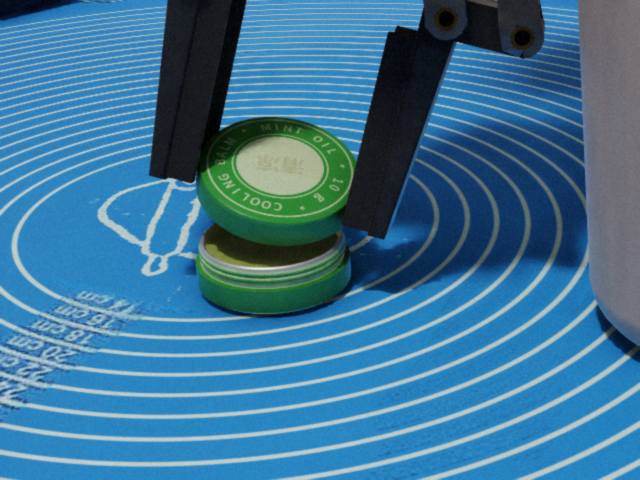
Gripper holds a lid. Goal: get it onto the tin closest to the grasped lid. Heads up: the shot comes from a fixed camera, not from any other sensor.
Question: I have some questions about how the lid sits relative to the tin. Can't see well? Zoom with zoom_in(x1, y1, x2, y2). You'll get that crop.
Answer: zoom_in(120, 30, 450, 360)
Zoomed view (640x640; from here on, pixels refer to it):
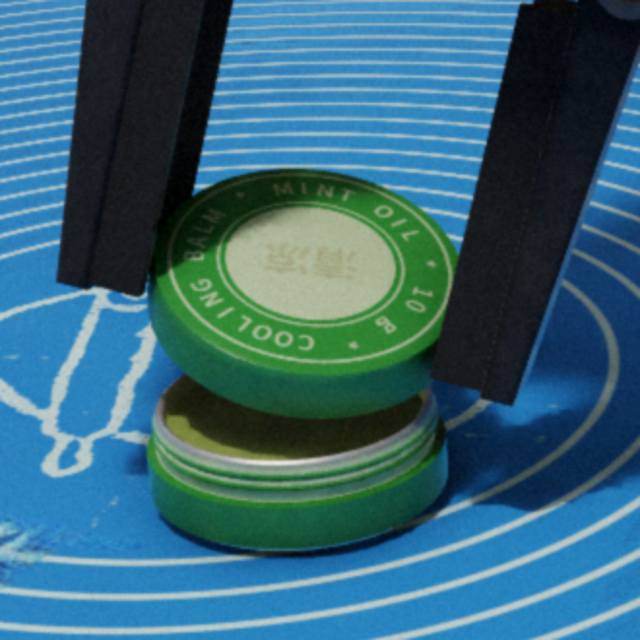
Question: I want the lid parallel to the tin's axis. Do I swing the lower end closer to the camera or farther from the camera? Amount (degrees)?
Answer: closer, 19°
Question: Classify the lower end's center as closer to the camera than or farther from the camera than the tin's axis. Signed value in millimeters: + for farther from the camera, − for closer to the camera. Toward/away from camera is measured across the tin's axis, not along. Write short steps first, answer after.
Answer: Lower end at (305, 308), tin at (293, 399)
Gap along the axis ≈ 11.0 mm
Pushed straight on, it lands at (309, 375)
Its miss has a component of 22.5 px farther from the camera
Scale that way ≈ 2.86 px/mm
Offset = 22.5 / 2.86 = 7.9 mm
So: 7.9
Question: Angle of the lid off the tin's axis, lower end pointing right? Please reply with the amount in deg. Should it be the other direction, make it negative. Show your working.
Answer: Lower end at (305, 308)
10 mm back along its center line: (311, 256)
If it were straight, that would be at (300, 244)
The difference has a component of 9.8 px right
At about 6.92 px/mm, that's 9.8 / 6.92 = 1.4 mm
Its back end leans asin(1.4 / 10) = 8° that way, so its lower end points left
So: -8
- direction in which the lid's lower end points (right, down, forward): [-0.12, 0.71, 0.69]
